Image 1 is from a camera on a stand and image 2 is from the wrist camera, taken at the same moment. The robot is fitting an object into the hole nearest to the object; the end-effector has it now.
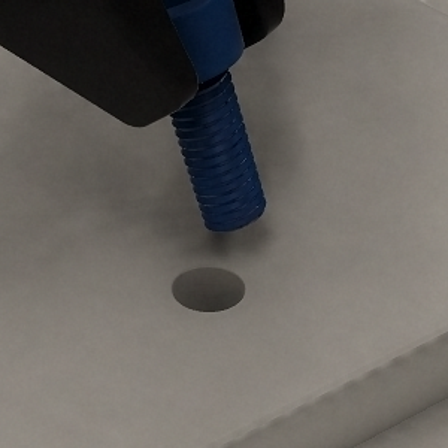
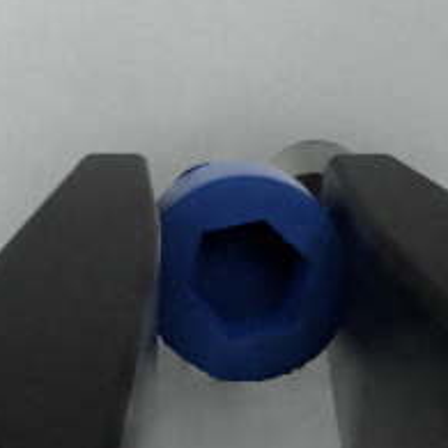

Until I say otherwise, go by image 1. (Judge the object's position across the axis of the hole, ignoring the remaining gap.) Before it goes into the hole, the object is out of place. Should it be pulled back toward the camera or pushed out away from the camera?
Pulled back

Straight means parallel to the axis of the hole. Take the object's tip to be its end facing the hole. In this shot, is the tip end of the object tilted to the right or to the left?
It's tilted to the right.

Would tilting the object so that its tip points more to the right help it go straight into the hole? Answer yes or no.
no

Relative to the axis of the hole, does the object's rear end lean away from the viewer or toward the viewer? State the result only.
Away

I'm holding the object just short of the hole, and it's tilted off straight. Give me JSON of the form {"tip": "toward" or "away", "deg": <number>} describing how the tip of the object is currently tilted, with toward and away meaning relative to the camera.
{"tip": "toward", "deg": 5.5}

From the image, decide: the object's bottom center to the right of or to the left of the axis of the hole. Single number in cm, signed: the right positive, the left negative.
0.30
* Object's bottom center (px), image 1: (235, 216)
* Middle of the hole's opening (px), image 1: (208, 287)
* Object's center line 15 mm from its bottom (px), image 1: (204, 107)
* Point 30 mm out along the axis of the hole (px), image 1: (217, 65)
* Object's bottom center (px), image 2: (214, 213)
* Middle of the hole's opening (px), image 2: (316, 196)
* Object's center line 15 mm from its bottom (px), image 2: (229, 243)
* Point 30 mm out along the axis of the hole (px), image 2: (323, 116)
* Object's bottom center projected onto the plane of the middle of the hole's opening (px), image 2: (217, 224)
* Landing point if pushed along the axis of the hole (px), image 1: (233, 251)
